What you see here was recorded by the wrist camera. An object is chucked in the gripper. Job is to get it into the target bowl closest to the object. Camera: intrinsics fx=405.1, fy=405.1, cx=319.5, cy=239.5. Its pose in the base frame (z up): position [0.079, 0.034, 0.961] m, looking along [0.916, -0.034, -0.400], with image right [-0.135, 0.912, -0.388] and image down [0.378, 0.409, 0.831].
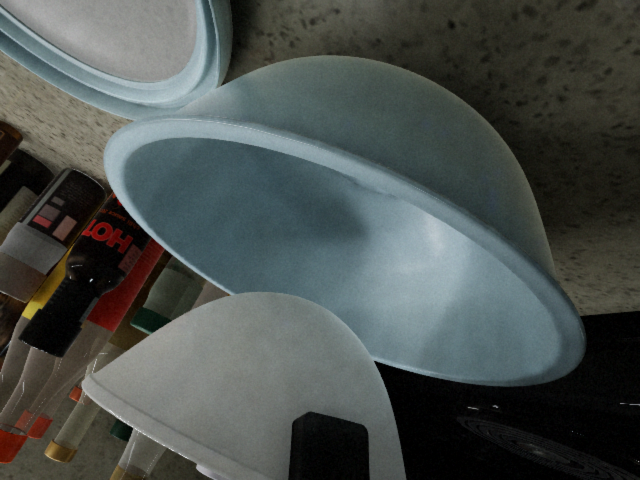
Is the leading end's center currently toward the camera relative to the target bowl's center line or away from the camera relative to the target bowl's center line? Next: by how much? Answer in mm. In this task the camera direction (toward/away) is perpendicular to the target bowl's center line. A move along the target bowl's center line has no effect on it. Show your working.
Leading end at (310, 309), target bowl at (318, 288)
Gap along the axis ≈ 5.8 mm
Pushed straight in, it lands at (315, 297)
Its miss has a component of 9.8 px away from the camera
Scale that way ≈ 0.67 px/mm
Offset = 9.8 / 0.67 = 14.6 mm
Answer: away, 14.6 mm
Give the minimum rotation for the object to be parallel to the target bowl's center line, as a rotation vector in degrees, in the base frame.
[0, 0, 0]
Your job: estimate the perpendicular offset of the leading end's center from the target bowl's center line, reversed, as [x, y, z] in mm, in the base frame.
[-14.7, -0.6, 0.0]
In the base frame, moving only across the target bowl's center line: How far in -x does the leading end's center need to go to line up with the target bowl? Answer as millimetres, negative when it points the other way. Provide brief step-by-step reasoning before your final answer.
Move right ≈ -0.4 mm, along [-0.01, 1.00, 0.00]
Move away from the camera ≈ -14.7 mm, along [1.00, 0.01, 0.00]
x: -0.4 × -0.01 + -14.7 × 1.0 = -14.7 mm
Answer: 14.7
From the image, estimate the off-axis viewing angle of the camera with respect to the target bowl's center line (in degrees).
73°
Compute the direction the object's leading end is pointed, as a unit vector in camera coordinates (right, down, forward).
[0.39, -0.83, 0.40]
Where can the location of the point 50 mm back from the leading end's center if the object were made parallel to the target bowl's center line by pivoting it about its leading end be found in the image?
(259, 424)
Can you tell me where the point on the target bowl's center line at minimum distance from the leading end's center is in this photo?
(313, 300)
